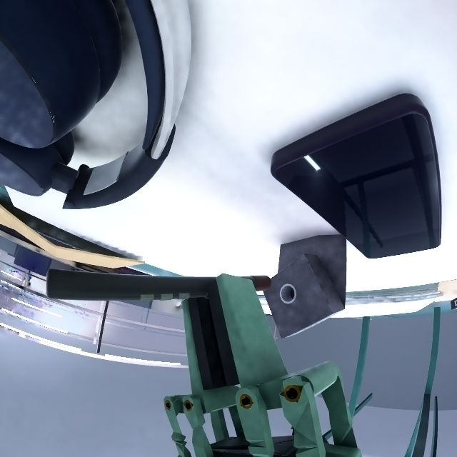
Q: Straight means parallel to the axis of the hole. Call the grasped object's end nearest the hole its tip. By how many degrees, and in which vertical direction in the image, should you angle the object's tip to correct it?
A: 3° down

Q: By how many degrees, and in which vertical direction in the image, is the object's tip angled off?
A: 3° up

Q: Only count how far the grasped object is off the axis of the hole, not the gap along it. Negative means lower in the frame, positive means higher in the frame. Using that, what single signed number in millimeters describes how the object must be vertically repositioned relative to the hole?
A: -10 mm

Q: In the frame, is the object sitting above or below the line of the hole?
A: Above

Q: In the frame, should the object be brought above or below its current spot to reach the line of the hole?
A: Below

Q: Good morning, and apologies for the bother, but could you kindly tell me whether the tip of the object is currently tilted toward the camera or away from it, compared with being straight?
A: Away

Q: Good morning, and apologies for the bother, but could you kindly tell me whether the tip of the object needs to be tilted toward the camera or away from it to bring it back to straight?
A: Toward
